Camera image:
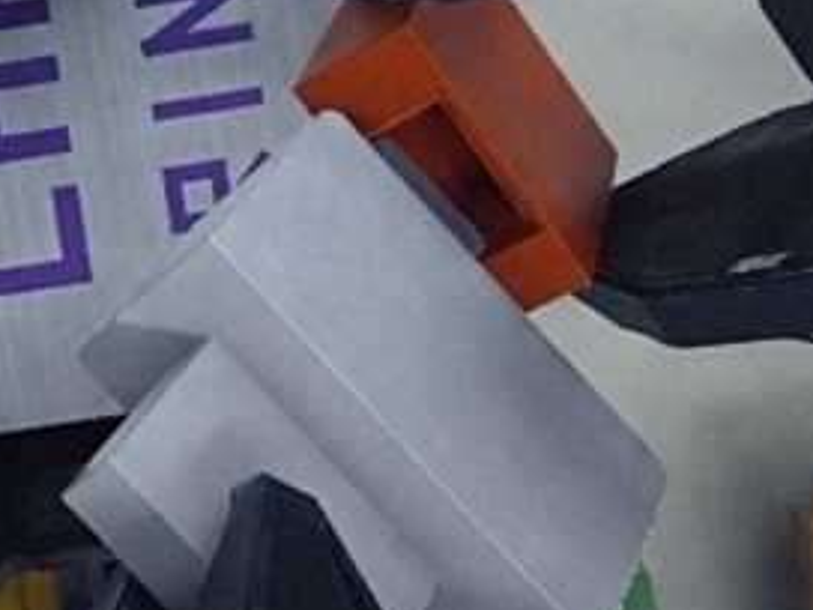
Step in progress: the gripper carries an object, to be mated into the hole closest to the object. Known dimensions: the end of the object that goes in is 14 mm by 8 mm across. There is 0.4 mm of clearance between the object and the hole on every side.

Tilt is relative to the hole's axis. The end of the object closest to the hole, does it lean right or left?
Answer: It leans right.
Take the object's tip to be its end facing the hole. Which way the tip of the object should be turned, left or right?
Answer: It should be turned to the left.
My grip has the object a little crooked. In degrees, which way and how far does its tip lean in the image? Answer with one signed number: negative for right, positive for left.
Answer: -7.9°
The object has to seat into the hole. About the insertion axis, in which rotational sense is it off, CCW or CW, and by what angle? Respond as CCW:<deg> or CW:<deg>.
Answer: CCW:10.7
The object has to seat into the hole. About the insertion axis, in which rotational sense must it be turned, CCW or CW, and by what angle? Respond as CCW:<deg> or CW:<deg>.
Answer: CW:10.7
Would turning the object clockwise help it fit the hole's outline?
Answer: Yes.
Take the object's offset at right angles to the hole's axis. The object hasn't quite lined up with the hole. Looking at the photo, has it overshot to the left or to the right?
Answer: It has overshot to the left.
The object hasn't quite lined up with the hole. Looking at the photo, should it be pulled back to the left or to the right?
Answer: It should be pulled back to the right.
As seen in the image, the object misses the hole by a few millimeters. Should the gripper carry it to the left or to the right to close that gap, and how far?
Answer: To the right, 2 mm
